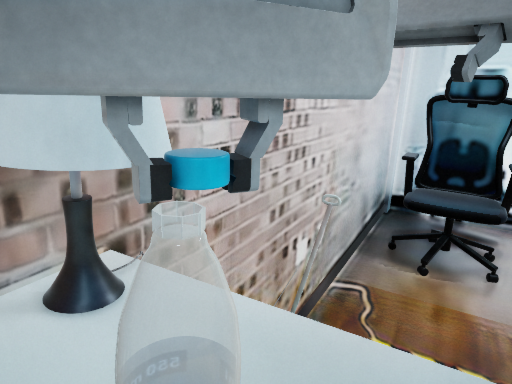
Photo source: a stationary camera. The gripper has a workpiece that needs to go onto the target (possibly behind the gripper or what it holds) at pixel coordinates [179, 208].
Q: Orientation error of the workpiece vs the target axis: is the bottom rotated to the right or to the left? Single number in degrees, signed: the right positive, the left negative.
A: 1.2
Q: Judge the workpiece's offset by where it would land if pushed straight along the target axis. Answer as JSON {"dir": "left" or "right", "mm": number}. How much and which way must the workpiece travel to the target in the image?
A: {"dir": "left", "mm": 8.9}
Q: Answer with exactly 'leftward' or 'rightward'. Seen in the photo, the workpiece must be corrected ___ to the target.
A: leftward
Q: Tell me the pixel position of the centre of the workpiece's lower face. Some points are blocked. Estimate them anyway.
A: (197, 182)
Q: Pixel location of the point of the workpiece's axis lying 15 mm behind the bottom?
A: (197, 152)
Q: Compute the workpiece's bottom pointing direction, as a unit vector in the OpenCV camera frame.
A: [-0.03, 0.97, 0.26]
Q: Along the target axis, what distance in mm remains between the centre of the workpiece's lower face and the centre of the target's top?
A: 12.2 mm
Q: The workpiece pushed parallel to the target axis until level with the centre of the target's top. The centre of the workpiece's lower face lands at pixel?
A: (197, 206)
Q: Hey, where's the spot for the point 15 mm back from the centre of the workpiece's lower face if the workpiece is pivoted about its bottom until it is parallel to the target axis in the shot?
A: (197, 152)
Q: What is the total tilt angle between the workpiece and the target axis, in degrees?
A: 1.4°
